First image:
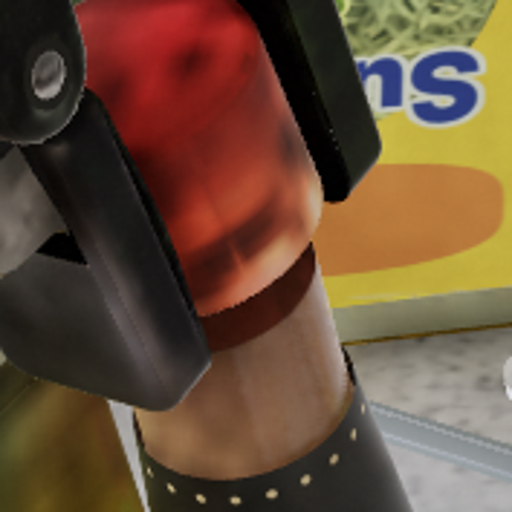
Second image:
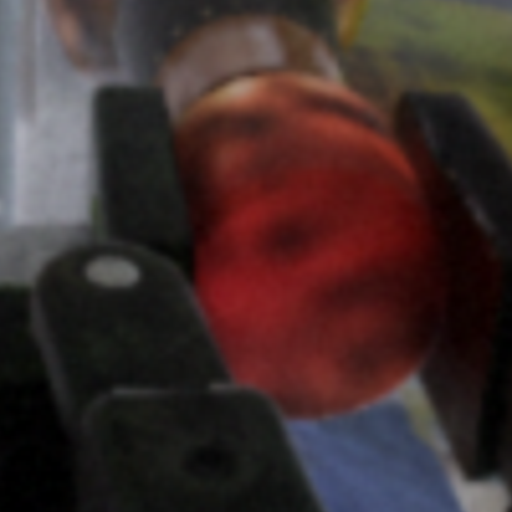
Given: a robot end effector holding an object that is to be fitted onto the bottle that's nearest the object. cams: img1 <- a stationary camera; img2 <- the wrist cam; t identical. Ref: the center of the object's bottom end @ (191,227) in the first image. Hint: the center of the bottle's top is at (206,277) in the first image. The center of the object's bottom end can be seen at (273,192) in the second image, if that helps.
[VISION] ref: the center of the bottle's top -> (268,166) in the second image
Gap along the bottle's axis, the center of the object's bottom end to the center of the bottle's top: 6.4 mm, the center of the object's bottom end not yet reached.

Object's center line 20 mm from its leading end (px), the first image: (128,73)
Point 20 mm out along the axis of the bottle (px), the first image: (160,124)
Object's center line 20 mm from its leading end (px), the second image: (310,293)
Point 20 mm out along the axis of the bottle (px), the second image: (294,248)
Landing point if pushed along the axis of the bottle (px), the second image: (266,168)
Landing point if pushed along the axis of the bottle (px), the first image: (205,275)

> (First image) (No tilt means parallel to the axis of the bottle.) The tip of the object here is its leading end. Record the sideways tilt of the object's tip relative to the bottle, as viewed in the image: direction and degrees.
Right, 4°

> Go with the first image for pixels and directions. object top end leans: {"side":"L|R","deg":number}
{"side":"L","deg":4}

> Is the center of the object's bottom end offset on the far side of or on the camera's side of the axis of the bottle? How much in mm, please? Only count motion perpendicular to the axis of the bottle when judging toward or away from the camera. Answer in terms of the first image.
Far side, 0.3 mm

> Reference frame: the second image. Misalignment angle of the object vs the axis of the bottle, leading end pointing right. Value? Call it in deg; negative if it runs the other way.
-1
